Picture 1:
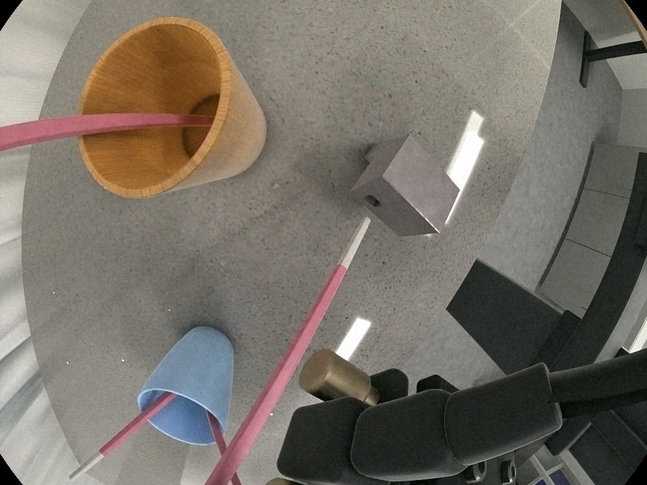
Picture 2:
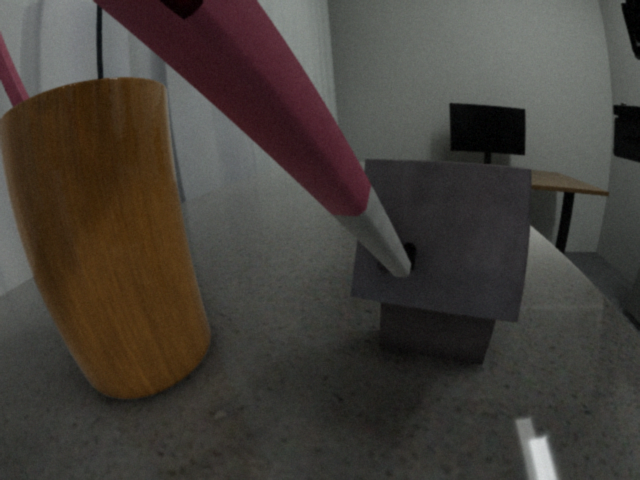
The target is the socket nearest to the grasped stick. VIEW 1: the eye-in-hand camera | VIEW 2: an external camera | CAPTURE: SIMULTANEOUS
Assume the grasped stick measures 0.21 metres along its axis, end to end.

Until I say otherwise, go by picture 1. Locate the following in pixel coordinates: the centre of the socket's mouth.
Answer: (372, 201)
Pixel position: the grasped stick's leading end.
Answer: (367, 218)
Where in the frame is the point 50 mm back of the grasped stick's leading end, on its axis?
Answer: (333, 281)
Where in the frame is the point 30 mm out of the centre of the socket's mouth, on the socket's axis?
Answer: (348, 237)
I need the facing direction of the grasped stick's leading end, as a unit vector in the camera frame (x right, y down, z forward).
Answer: [0.45, -0.75, 0.48]
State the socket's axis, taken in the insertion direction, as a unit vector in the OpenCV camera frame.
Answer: [0.55, -0.80, 0.23]
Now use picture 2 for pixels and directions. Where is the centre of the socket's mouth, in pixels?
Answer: (396, 257)
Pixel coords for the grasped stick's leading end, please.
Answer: (402, 268)
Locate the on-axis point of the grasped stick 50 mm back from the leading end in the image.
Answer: (314, 152)
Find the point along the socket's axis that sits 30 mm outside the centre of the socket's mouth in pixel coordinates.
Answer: (363, 259)
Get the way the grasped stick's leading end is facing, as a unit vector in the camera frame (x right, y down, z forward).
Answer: [0.42, 0.32, 0.85]
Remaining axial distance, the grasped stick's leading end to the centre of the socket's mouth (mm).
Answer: 11 mm
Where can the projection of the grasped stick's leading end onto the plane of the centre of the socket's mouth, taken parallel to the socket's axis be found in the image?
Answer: (409, 267)
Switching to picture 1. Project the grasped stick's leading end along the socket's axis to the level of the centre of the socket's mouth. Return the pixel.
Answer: (375, 205)
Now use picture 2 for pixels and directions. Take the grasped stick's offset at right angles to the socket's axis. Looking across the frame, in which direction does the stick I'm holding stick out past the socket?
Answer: To the right.
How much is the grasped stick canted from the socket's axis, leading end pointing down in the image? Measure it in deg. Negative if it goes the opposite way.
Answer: +16
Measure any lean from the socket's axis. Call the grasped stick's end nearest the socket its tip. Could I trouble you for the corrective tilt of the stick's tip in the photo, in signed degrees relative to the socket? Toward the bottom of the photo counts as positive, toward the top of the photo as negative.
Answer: -16°
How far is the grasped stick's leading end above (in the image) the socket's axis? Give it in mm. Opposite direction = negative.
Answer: -3
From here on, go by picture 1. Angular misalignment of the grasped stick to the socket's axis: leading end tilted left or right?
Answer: Left
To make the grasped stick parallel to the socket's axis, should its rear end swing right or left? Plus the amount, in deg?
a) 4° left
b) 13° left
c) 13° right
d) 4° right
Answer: a
